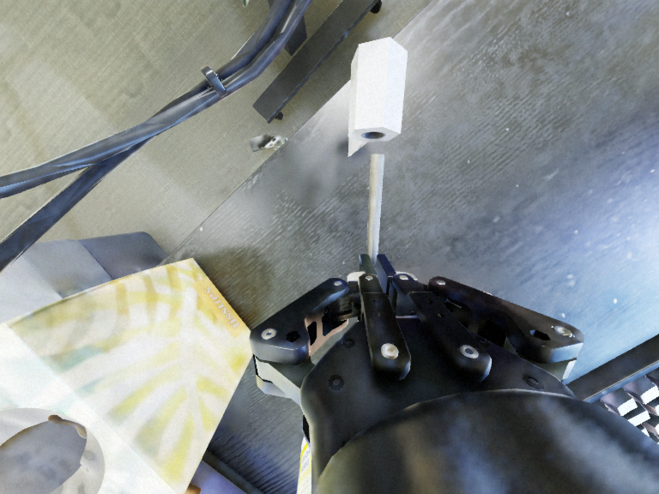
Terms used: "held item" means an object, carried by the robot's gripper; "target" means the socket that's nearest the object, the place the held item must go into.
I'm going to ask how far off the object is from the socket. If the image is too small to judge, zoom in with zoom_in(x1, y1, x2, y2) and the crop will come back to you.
zoom_in(330, 130, 430, 230)
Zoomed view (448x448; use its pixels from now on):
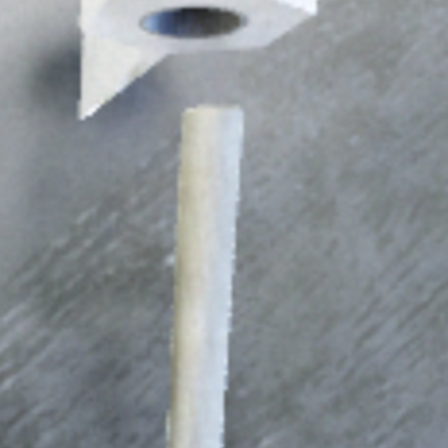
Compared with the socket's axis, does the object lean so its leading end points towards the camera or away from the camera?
Towards
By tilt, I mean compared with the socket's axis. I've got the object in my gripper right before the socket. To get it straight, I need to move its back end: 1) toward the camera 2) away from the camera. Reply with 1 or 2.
1
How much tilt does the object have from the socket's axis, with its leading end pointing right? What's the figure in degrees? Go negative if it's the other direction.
-0.9
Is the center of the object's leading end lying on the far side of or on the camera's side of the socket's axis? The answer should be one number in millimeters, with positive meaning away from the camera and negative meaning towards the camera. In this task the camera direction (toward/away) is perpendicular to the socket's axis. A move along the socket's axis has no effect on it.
4.6
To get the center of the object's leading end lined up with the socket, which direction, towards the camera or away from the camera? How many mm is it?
4.6 mm towards
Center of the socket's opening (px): x=192, y=23
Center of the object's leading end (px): x=212, y=107
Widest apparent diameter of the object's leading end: 61 px
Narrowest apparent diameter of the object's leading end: 3 px
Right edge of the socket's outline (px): x=241, y=21
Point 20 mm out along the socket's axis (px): x=183, y=174
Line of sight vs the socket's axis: 73.9°
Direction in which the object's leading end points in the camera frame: [-0.01, -0.94, -0.35]
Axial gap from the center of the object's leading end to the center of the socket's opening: 10.2 mm
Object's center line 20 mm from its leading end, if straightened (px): x=202, y=250
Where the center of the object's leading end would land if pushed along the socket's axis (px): x=218, y=32
